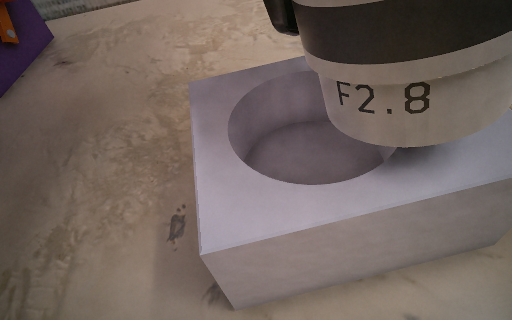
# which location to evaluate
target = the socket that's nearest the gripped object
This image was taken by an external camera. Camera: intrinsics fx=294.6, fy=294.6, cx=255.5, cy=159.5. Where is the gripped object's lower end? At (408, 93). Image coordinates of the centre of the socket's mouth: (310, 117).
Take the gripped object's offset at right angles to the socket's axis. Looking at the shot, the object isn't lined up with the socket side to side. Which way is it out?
Right
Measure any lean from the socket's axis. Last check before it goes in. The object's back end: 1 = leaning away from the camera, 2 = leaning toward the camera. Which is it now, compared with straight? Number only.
1
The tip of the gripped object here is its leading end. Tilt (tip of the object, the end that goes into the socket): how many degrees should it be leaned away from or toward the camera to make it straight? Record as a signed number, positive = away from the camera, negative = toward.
2°
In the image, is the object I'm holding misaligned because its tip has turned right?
Yes
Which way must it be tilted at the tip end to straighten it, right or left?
left
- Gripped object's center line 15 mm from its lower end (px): (408, 46)
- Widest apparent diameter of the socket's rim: 175 px
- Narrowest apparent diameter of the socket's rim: 114 px
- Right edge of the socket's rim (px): (403, 125)
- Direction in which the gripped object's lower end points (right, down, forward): [0.33, 0.71, 0.62]
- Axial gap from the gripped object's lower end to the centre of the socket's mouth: 10.3 mm
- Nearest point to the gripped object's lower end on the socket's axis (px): (310, 92)
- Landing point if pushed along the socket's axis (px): (400, 119)
